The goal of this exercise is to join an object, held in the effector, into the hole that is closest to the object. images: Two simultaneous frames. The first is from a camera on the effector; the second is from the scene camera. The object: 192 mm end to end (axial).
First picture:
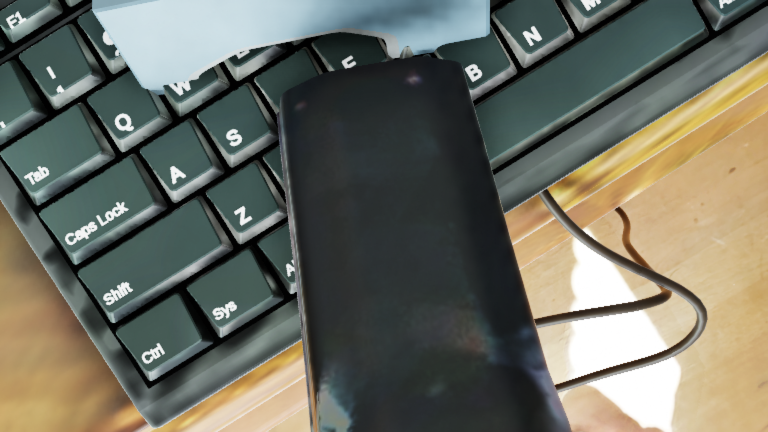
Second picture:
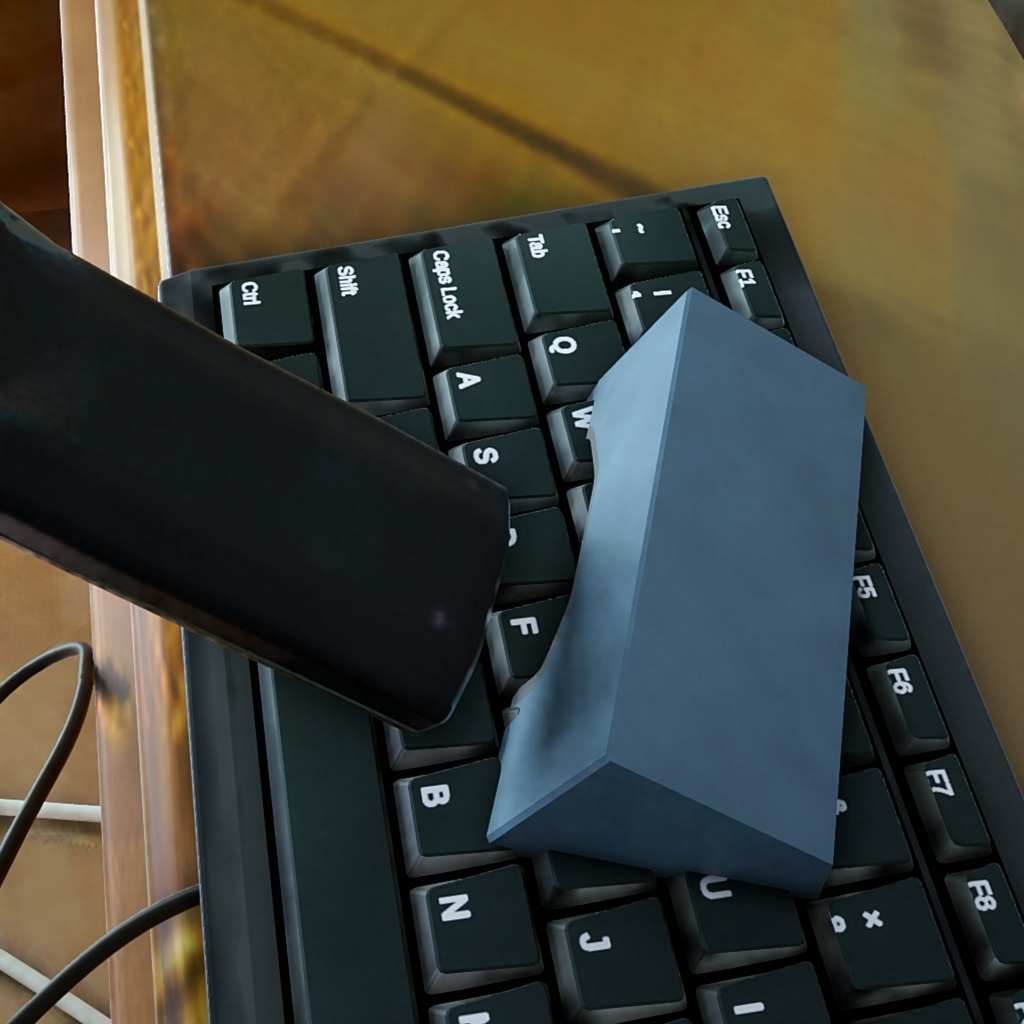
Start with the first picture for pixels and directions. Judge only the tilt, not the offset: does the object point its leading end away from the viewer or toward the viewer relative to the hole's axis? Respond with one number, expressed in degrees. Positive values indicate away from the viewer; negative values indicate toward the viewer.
+4
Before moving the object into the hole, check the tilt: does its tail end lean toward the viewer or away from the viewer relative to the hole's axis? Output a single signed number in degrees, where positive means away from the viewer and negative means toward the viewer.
-4
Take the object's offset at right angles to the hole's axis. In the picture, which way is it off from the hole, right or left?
right
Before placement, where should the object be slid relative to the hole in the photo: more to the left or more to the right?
It should be slid more to the left.
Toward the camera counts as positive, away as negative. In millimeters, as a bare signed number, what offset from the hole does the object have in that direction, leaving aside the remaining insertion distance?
6
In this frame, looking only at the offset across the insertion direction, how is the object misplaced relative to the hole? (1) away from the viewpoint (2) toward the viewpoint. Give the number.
2
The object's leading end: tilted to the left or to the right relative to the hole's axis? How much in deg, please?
0°
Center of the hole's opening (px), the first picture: [287, 65]
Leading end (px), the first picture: [365, 77]
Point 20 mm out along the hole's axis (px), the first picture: [294, 123]
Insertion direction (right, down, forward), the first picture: [-0.15, -0.86, 0.48]
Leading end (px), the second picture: [484, 602]
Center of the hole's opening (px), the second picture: [558, 547]
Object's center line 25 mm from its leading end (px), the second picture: [355, 532]
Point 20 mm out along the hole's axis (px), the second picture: [461, 498]
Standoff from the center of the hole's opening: 13 mm
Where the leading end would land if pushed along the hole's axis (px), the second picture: [549, 634]
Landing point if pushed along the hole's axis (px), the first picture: [359, 41]
